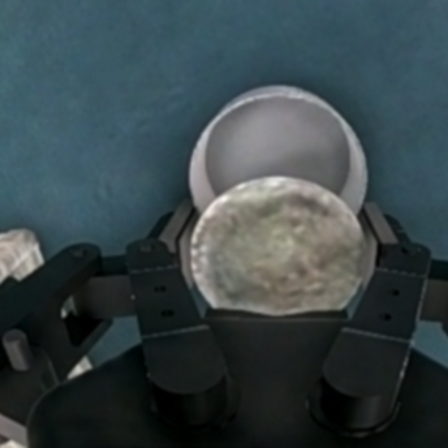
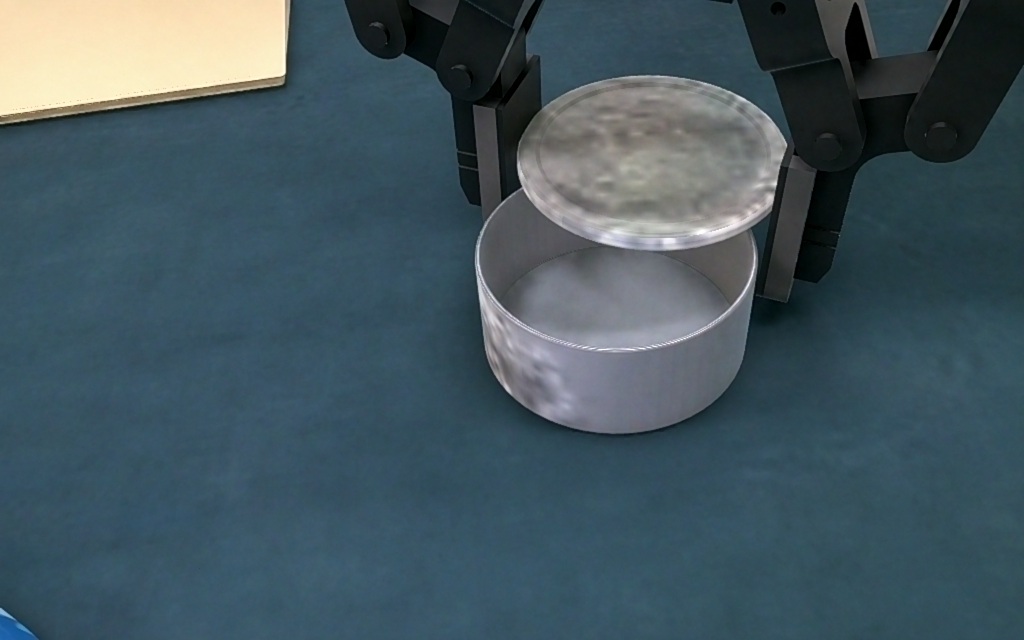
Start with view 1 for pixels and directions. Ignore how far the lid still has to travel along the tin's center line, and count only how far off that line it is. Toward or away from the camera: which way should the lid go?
Toward the camera
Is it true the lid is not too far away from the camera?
No
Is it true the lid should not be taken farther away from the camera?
Yes
